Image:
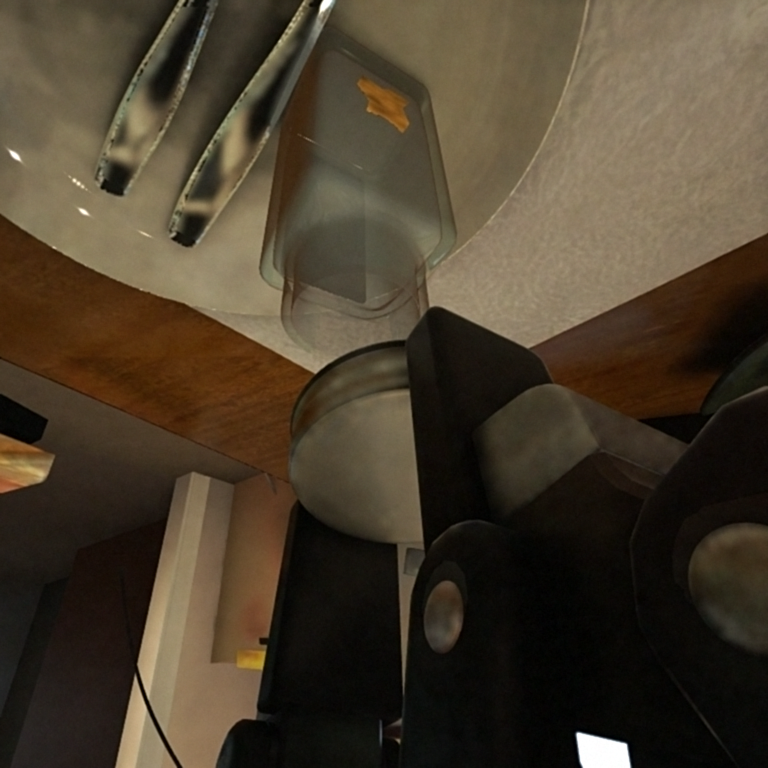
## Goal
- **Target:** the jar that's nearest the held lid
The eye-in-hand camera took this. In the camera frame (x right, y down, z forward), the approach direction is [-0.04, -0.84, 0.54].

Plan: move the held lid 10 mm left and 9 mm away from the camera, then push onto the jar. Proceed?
No. Swing the held lid's back end 18° away from the camera, pivoting on its leading end. Then make that move, and slide it straight on.
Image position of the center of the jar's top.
(356, 321)
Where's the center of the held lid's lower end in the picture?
(405, 432)
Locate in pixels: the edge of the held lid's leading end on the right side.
(518, 428)
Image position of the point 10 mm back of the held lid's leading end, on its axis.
(409, 473)
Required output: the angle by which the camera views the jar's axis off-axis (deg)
49°
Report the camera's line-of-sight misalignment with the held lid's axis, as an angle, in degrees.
45°
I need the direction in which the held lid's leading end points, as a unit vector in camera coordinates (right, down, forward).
[-0.03, -0.63, 0.78]
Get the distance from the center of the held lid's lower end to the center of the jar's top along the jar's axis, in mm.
36 mm
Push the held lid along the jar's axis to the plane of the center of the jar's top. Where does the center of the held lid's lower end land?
(395, 295)
